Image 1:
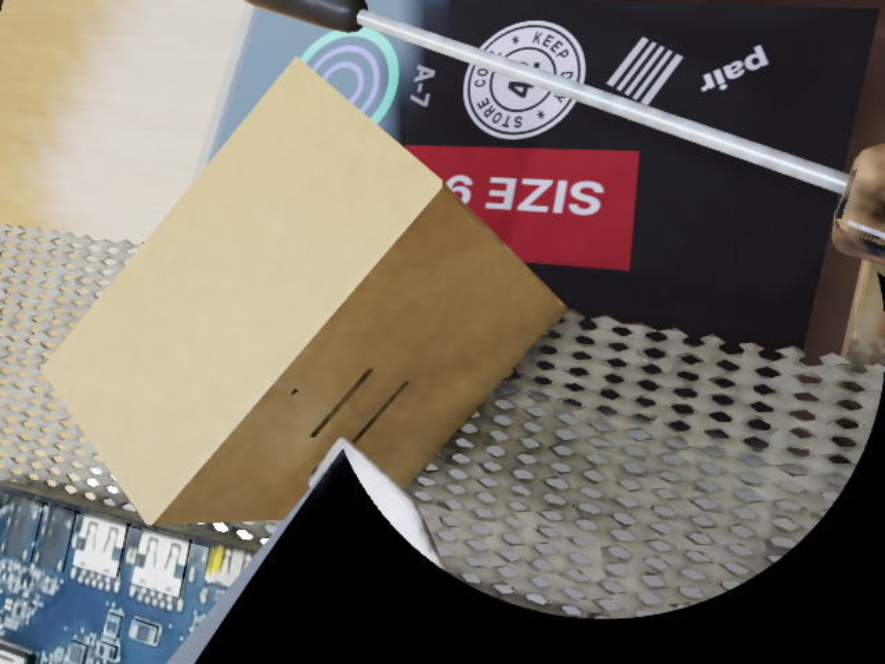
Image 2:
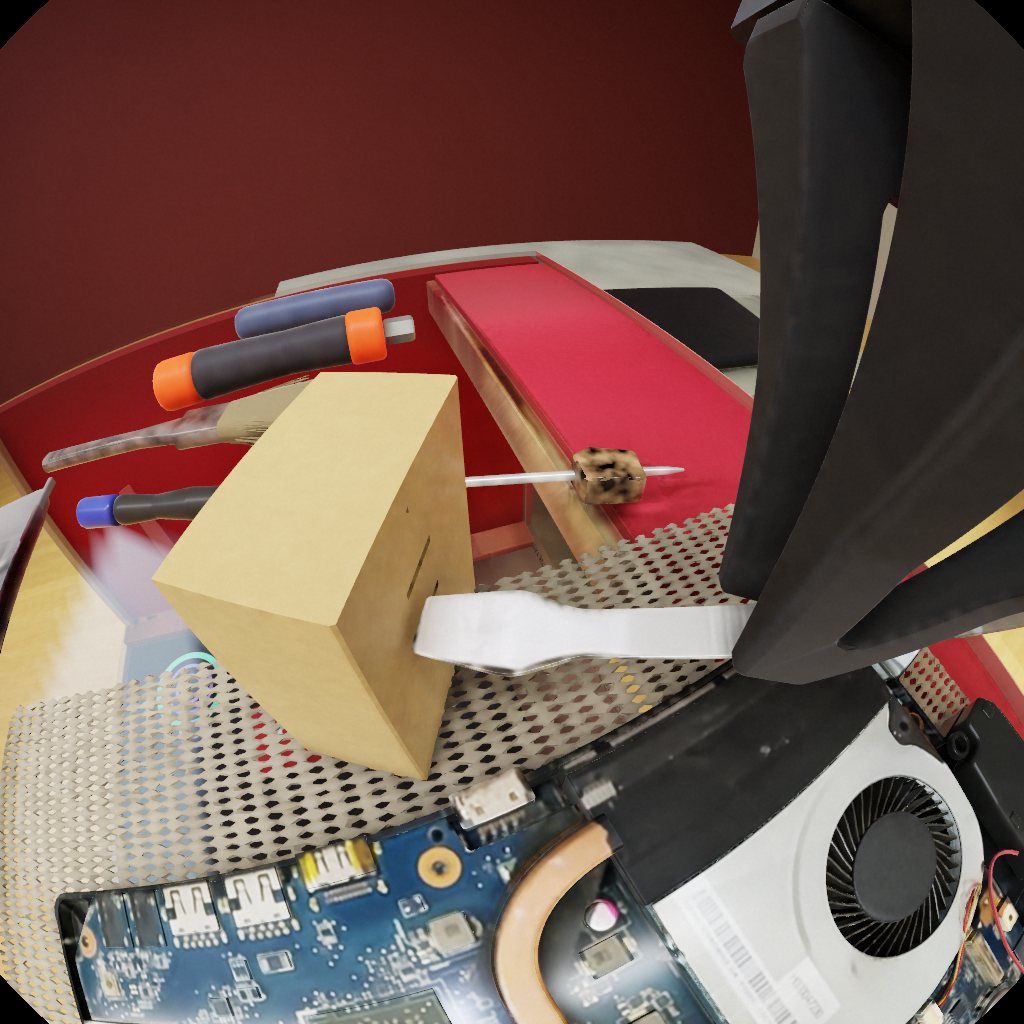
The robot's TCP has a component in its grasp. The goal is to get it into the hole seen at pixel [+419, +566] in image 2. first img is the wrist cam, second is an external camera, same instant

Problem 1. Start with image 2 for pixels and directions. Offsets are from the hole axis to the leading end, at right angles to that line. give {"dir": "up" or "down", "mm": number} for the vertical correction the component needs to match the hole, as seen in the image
{"dir": "up", "mm": 9.7}
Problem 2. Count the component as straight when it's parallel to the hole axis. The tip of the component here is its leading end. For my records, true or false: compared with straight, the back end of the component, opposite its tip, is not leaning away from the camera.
True
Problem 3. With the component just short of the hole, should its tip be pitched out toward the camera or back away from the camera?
Out toward the camera
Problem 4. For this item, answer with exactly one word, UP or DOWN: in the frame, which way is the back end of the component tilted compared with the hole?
UP
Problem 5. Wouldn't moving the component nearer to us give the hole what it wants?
No
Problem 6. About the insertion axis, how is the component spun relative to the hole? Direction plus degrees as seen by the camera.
CCW 13.6°
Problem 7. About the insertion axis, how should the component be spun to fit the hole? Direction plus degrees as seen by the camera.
CW 13.6°
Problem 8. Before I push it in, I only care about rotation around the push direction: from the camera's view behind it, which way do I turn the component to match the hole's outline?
Clockwise
